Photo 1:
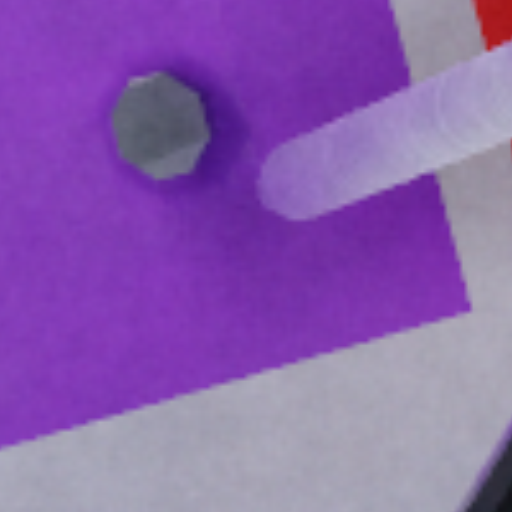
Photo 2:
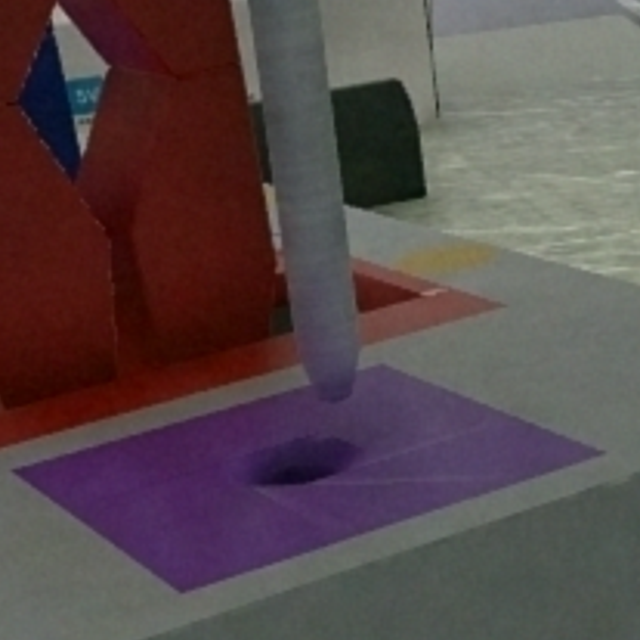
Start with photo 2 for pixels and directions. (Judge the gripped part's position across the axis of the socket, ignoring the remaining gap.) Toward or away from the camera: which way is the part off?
Away from the camera

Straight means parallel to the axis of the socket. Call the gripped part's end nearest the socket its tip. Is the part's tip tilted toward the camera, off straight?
No.

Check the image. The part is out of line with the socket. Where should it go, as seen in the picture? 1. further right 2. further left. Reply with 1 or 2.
2
